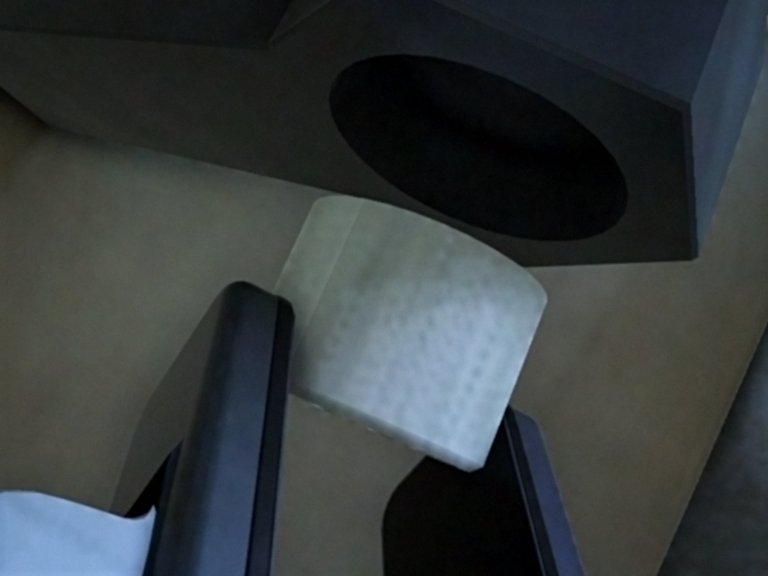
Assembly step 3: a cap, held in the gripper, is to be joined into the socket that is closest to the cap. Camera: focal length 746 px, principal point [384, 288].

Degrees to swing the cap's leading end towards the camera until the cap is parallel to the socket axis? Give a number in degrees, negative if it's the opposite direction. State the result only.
-4
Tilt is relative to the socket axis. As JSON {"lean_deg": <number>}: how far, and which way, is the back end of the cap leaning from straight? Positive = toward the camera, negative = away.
{"lean_deg": -4}
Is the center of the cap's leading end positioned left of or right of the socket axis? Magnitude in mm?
Left, 0.1 mm
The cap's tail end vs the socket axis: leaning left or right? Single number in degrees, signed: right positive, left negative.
1
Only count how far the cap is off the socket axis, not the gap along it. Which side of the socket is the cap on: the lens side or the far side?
the far side
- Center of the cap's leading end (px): [427, 257]
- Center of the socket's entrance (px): [471, 161]
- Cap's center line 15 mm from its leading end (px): [370, 390]
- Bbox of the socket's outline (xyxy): [329, 53, 627, 241]
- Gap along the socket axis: 7.5 mm
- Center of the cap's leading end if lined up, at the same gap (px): [441, 228]
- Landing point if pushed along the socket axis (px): [454, 196]
